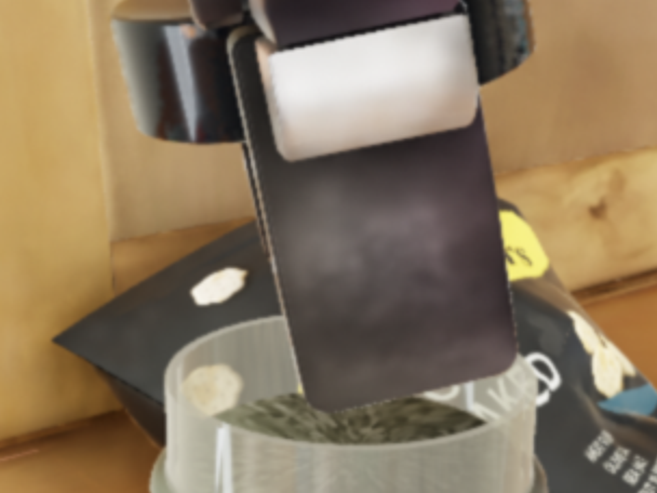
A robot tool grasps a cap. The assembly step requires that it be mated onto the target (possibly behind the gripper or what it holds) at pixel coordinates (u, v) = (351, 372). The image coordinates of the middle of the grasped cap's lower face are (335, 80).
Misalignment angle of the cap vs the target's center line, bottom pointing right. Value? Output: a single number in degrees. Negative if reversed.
12

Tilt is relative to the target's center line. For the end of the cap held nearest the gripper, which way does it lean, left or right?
left

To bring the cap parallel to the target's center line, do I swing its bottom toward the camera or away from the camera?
toward

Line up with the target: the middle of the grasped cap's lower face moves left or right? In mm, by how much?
2.4 mm right

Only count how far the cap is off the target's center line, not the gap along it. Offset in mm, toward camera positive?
-14.1 mm

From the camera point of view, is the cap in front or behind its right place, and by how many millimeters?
Behind, 14.1 mm
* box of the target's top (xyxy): [166, 311, 536, 449]
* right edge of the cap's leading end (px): (535, 41)
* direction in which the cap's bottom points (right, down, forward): [0.19, 0.90, 0.40]
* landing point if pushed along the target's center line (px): (331, 327)
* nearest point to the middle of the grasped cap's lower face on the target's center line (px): (357, 105)
